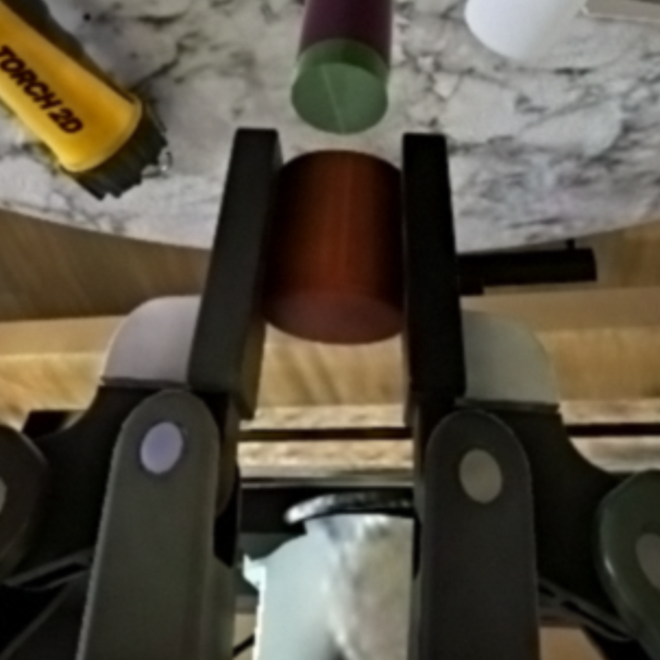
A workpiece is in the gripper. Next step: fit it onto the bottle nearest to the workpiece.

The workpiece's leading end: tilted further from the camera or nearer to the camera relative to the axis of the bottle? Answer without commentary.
nearer
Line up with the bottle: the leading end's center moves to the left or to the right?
left
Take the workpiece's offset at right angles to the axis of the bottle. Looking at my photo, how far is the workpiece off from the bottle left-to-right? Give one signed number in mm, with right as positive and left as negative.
+2.2 mm
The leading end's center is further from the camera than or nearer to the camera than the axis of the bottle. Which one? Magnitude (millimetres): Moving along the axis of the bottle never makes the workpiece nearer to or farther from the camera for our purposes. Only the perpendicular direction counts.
2.1 mm nearer
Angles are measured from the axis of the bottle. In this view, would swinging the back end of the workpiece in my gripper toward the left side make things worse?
No
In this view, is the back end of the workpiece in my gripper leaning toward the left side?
No
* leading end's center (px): [342, 185]
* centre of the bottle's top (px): [339, 100]
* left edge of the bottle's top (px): [290, 95]
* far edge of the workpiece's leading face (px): [338, 218]
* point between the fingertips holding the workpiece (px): [342, 160]
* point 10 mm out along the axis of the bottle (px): [335, 137]
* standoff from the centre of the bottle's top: 22.6 mm
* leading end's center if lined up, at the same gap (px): [329, 191]
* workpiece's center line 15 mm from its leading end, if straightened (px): [334, 265]
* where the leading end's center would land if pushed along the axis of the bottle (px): [350, 94]
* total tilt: 9°
